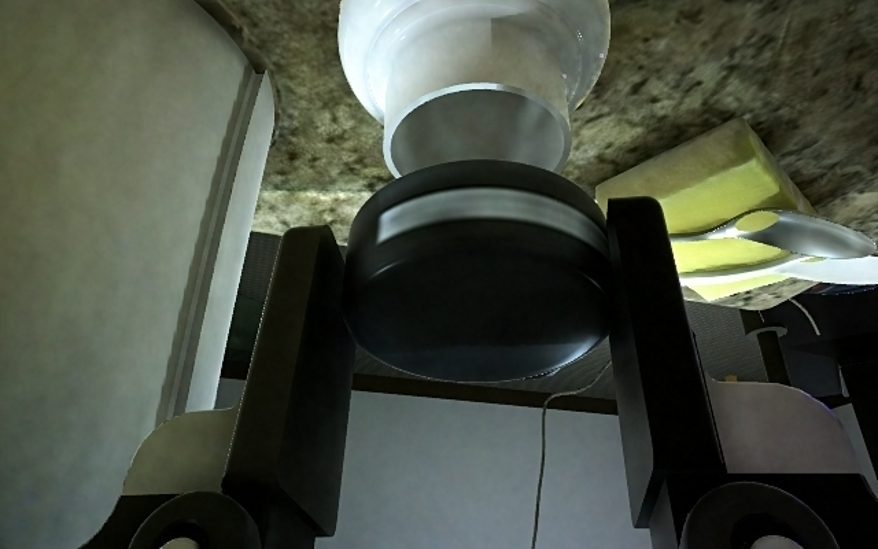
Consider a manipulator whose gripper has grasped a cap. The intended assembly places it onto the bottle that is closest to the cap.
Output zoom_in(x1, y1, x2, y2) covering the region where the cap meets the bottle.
zoom_in(290, 0, 660, 370)
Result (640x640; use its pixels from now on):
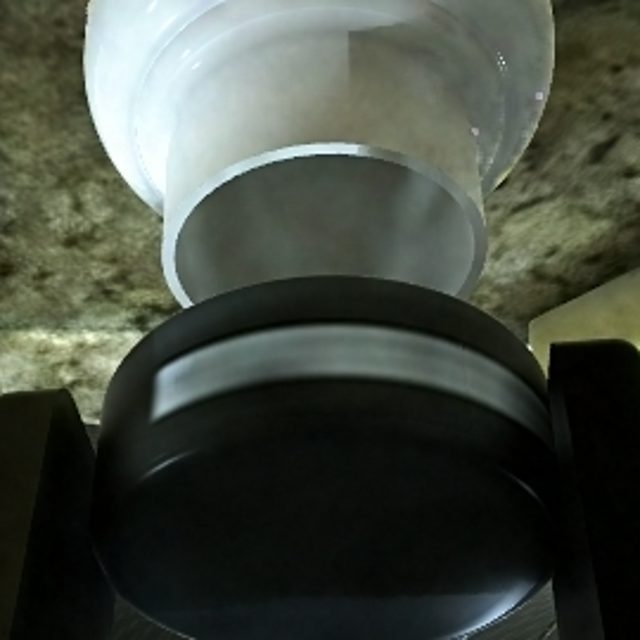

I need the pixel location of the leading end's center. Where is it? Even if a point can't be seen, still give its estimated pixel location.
[324, 431]

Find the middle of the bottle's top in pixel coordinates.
[323, 264]

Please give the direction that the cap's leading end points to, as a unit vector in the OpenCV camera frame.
[0.01, -0.82, 0.57]

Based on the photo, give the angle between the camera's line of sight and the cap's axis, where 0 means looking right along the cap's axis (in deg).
53

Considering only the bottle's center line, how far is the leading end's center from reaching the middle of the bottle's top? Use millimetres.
18.1 mm

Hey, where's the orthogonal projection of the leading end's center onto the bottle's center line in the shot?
[329, 422]

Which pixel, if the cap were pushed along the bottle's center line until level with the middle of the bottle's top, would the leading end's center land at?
[319, 274]

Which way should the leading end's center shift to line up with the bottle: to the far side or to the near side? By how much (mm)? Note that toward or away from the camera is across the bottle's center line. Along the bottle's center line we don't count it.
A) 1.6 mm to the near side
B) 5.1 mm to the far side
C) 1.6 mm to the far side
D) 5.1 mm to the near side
A

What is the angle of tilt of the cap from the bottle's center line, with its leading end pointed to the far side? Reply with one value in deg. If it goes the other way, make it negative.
7

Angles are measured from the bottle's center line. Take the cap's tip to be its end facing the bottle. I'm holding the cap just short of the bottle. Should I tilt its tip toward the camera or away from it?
Toward the camera.
